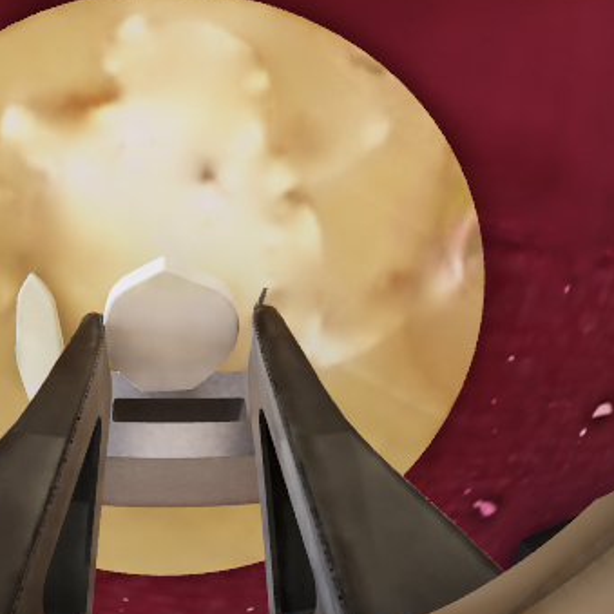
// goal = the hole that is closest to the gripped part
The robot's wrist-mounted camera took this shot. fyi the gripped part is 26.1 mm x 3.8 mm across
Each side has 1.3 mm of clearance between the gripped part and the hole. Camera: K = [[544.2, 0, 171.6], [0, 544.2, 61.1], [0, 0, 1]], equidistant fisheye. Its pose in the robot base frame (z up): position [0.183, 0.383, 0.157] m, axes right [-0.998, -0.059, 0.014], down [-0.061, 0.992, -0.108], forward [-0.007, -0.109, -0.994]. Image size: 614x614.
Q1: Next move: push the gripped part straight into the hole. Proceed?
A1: No. Shift the gripped part 3.3 mm right and 5.0 mm toward the camera. Then slide it straight in.
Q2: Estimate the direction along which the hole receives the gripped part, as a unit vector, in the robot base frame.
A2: [-0.03, 0.86, -0.52]
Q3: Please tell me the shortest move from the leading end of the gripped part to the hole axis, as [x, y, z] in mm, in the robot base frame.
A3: [-3.1, 2.6, 4.4]
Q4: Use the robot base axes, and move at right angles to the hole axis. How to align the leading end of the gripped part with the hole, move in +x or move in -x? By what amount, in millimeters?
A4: -x, 3.1 mm
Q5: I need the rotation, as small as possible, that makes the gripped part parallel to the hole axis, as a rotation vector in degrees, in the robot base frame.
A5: [1, 0, 0]
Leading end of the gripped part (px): (165, 386)
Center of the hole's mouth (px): (179, 410)
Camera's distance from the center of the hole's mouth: 12.5 cm
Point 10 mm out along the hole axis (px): (181, 388)
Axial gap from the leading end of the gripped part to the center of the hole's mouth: 2.0 mm
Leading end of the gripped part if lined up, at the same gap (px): (180, 406)
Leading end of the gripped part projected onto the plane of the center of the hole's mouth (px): (165, 390)
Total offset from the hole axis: 6.0 mm
